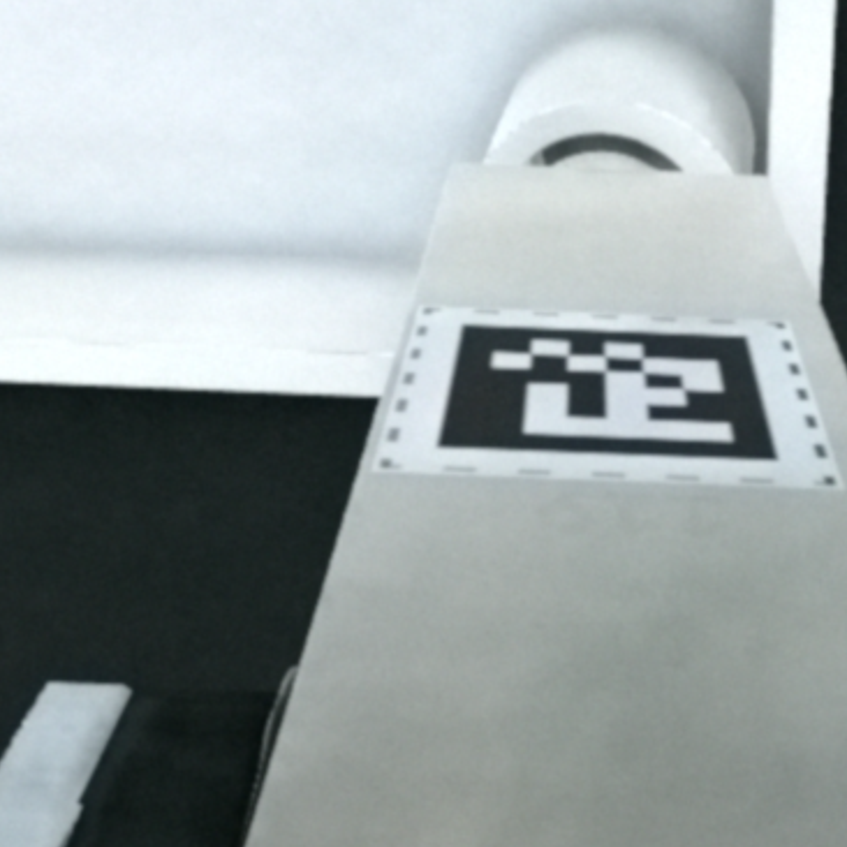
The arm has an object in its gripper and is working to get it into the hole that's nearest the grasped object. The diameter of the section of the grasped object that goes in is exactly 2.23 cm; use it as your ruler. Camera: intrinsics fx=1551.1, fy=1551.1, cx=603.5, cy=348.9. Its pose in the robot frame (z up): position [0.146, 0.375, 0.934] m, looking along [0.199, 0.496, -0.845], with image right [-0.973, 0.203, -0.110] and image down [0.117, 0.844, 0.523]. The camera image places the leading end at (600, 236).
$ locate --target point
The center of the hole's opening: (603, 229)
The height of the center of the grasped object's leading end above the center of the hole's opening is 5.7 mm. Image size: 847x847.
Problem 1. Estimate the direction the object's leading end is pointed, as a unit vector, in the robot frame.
[0.15, 0.14, -0.98]
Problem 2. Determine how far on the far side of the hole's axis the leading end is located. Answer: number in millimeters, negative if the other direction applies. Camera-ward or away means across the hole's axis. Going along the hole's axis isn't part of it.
-2
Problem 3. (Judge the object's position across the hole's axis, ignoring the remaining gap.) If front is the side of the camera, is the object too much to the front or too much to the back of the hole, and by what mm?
Too much to the front, 2 mm.
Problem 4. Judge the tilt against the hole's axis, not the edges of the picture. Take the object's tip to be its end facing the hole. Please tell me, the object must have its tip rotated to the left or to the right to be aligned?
To the right.
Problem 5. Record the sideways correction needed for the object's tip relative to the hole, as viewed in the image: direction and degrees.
Right, 5°
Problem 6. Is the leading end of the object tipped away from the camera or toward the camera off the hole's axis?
away
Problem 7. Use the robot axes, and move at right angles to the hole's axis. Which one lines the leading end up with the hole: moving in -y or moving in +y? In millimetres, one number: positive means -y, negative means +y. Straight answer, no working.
-2
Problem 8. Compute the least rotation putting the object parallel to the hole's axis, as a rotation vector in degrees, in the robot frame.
[-8, 9, 0]
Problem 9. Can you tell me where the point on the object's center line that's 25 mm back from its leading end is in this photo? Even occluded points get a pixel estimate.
(602, 314)
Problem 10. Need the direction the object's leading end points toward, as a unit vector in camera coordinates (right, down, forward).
[-0.01, -0.37, 0.93]
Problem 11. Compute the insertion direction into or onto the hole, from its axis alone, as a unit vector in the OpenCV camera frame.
[0.11, -0.52, 0.85]
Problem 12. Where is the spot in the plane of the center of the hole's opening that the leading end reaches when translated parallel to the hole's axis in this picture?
(606, 213)
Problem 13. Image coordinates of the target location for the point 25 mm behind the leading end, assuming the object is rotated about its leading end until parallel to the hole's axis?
(572, 351)
